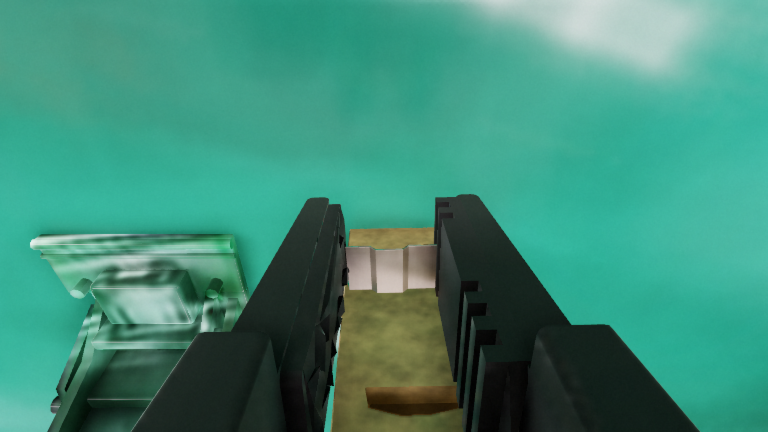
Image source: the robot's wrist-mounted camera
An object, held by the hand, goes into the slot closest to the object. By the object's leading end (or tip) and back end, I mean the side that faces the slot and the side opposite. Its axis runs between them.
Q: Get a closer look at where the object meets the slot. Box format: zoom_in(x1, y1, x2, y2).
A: zoom_in(250, 122, 560, 432)
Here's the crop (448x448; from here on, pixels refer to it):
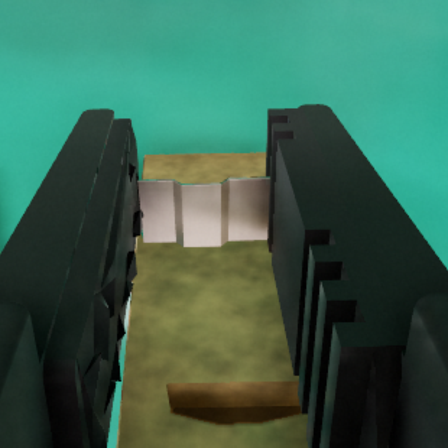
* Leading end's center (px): (207, 237)
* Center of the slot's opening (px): (242, 402)
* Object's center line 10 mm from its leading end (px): (207, 177)
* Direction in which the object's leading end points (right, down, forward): [0.02, 0.81, 0.59]
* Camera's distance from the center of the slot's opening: 8.2 cm
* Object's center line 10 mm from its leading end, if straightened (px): (207, 177)
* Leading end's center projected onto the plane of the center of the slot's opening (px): (208, 323)

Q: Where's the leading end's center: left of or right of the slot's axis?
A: Left

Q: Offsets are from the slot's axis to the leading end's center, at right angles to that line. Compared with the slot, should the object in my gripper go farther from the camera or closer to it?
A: It should go closer to the camera.

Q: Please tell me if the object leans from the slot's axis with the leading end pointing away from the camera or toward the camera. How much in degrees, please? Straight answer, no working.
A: Away, 0.1°
